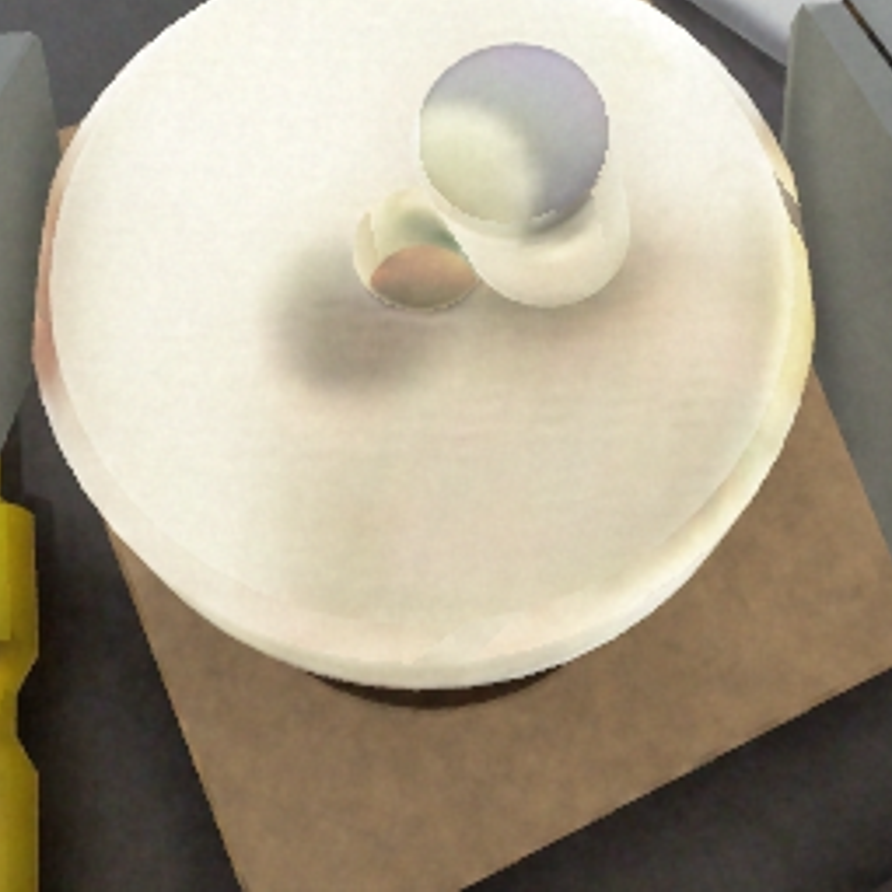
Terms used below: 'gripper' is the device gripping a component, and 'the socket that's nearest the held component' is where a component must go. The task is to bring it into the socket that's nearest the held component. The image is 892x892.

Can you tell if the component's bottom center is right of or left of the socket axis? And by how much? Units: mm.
1.4 mm left
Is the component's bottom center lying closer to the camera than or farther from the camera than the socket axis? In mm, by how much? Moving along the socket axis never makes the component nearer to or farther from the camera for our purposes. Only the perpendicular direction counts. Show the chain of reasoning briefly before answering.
Bottom at (425, 334), socket at (429, 479)
Gap along the axis ≈ 53.4 mm
Pushed straight in, it lands at (406, 549)
Its miss has a component of 73.0 px closer to the camera
Scale that way ≈ 10.3 px/mm
Offset = 73.0 / 10.3 = 7.1 mm
=> 7.1 mm closer
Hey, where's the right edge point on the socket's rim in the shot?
(649, 503)
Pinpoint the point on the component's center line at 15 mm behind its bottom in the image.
(419, 223)
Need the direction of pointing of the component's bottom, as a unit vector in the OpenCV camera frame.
[0.01, 0.41, 0.91]
